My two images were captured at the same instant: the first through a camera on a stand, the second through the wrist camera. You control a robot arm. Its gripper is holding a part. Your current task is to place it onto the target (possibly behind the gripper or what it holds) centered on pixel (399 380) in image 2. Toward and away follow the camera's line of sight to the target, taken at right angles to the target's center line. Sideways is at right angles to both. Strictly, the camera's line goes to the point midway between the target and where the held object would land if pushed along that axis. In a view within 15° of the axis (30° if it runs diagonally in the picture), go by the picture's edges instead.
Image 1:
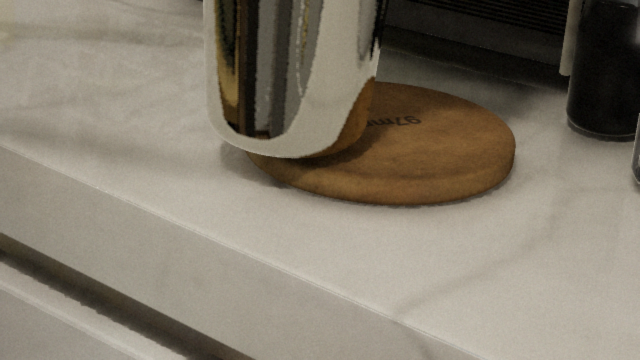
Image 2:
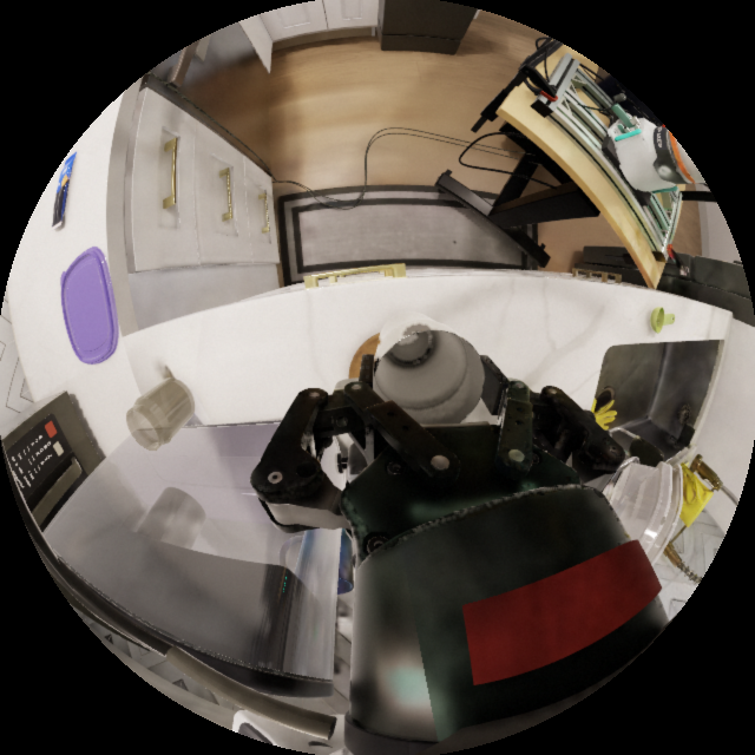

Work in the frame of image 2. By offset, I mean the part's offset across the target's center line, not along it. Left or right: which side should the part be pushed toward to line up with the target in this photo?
left
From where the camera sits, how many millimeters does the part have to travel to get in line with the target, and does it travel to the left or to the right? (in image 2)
21.8 mm, to the left
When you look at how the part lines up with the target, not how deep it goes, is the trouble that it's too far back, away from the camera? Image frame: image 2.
No
